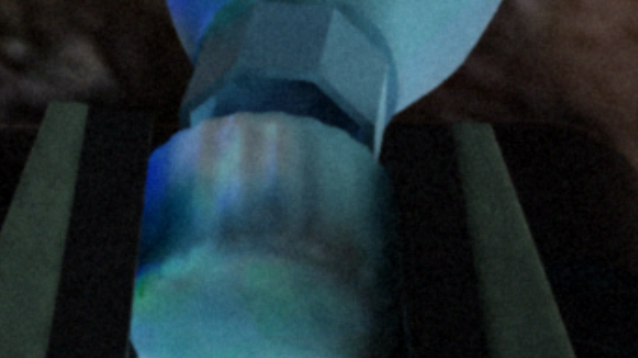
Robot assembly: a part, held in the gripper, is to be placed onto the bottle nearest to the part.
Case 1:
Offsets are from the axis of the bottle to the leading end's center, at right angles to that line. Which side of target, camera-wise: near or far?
Near.
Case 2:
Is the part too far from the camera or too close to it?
Too close to the camera, by 2 mm.
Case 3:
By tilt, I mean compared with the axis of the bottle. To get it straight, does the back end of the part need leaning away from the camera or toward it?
Toward the camera
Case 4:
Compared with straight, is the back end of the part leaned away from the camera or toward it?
Away from the camera
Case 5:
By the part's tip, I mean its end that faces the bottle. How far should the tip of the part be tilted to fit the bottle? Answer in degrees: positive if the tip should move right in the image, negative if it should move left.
+10°
